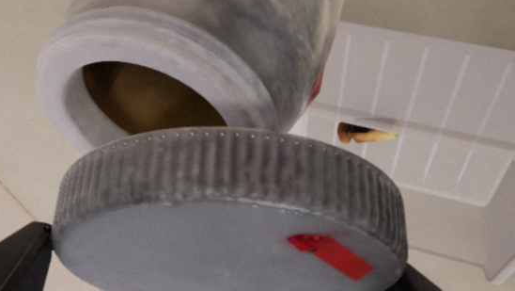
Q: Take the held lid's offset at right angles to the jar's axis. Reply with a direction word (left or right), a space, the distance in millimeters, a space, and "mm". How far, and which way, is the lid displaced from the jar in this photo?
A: right 18.2 mm

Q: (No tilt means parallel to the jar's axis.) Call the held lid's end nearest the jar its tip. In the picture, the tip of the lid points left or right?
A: left

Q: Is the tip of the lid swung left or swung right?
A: It's swung left.

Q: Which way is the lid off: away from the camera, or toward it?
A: toward

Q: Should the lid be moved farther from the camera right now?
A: Yes

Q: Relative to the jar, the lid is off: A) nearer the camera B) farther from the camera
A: A

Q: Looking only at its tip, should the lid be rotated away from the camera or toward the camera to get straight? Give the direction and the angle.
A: Away from the camera, 2°
